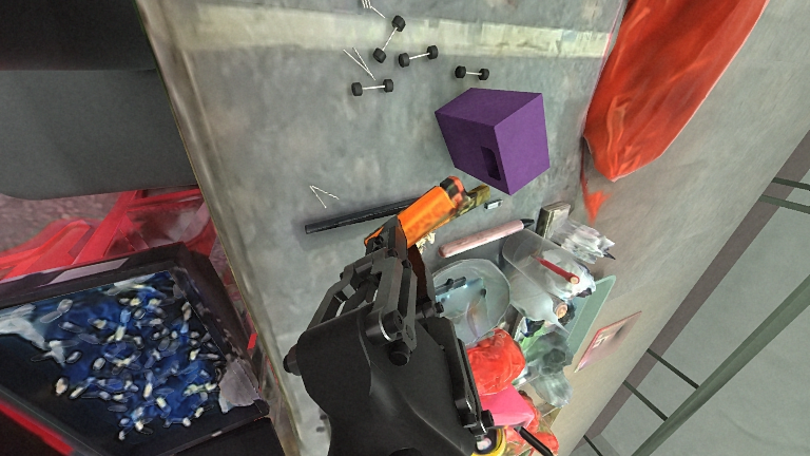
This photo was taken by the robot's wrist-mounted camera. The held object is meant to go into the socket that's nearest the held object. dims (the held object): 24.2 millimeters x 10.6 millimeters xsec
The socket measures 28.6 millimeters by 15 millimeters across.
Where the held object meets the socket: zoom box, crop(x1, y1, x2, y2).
crop(360, 100, 510, 250)
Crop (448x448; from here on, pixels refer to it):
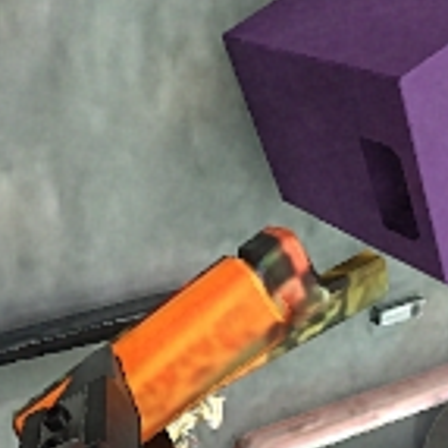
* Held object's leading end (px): (305, 260)
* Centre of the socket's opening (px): (390, 191)
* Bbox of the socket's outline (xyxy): [358, 137, 418, 239]
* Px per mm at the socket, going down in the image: 4.0
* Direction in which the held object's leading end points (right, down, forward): [0.80, -0.60, 0.04]
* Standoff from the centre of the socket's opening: 28.5 mm
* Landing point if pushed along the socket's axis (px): (395, 196)
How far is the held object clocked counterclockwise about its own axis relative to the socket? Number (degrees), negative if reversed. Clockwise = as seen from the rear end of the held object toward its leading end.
18
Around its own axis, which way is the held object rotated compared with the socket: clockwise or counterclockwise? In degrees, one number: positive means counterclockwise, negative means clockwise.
18
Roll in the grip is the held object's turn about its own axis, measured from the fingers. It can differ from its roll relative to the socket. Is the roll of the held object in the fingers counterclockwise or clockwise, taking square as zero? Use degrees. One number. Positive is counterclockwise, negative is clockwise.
9
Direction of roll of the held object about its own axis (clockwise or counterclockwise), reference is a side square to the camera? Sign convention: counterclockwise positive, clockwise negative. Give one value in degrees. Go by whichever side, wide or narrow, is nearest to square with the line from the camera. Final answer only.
-20
